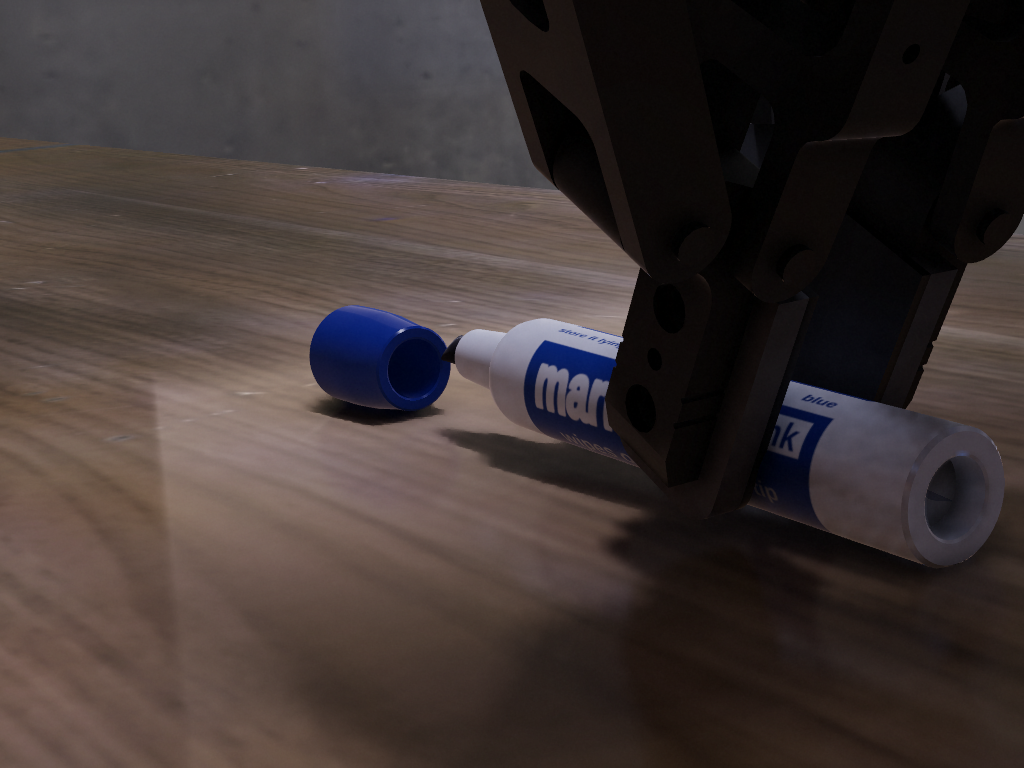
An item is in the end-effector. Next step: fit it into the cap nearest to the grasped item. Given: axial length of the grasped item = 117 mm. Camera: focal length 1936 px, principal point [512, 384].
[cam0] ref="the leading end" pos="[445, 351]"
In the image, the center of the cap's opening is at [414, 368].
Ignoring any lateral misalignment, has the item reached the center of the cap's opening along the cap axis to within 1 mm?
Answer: no
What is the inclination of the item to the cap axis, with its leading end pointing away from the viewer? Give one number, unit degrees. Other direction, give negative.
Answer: -2.1
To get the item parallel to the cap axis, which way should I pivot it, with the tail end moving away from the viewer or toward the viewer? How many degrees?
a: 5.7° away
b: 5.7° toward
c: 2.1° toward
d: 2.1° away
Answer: c
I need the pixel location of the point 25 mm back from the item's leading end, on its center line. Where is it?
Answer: [527, 376]
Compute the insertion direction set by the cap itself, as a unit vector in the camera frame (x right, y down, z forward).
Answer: [-0.54, -0.13, 0.83]
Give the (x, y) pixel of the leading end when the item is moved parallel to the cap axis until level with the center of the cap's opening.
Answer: [412, 343]
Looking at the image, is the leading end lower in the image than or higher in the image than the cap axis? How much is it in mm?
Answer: higher, 4 mm
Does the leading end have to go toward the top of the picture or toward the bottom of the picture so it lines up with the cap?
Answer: down
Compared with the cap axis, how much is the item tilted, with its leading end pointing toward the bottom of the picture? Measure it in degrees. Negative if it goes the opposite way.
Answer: -2.1
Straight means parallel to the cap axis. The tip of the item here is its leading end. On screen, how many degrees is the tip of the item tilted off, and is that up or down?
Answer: 2.1°, up
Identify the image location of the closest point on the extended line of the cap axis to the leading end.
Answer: [448, 377]
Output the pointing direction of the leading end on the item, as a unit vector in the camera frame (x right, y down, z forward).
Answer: [-0.56, -0.18, 0.81]
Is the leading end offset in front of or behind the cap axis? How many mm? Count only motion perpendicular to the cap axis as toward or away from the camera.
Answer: in front, 2 mm
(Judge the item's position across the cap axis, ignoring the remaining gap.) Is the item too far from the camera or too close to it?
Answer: Too close to the camera, by 2 mm.
